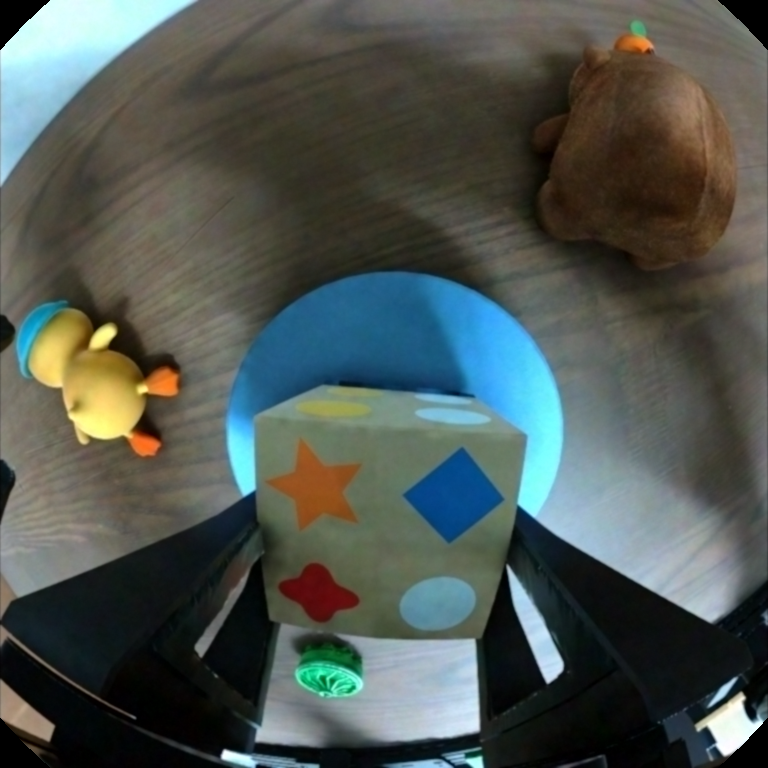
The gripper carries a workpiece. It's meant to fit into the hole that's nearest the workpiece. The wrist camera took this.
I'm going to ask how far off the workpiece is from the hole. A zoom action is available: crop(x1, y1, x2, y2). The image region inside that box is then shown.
crop(230, 290, 610, 670)
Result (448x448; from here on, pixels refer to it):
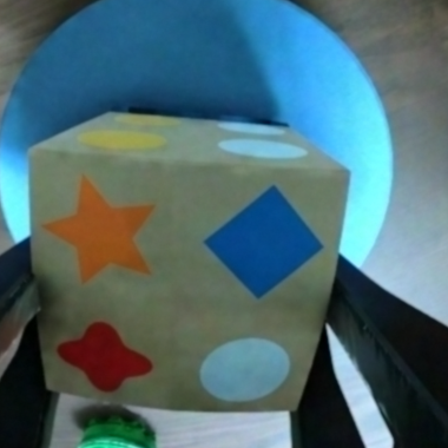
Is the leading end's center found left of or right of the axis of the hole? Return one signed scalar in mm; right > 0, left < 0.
-0.1
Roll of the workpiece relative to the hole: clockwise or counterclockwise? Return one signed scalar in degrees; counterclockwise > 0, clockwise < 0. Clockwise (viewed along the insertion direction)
1
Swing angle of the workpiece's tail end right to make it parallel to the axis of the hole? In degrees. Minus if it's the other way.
0
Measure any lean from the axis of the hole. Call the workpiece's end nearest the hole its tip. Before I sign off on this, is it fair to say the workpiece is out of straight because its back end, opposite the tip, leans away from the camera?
No
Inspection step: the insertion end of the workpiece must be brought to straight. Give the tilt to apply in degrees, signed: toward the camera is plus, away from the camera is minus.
6°
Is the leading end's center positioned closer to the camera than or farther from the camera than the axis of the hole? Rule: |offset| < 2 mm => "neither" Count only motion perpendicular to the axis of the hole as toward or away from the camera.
neither
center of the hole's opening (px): (191, 198)
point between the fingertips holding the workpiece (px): (186, 240)
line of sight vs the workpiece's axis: 20°
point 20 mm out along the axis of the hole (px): (189, 232)
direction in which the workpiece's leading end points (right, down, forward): [0.05, -0.11, 0.99]
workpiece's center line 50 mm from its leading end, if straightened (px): (180, 333)
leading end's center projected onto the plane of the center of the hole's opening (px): (191, 196)
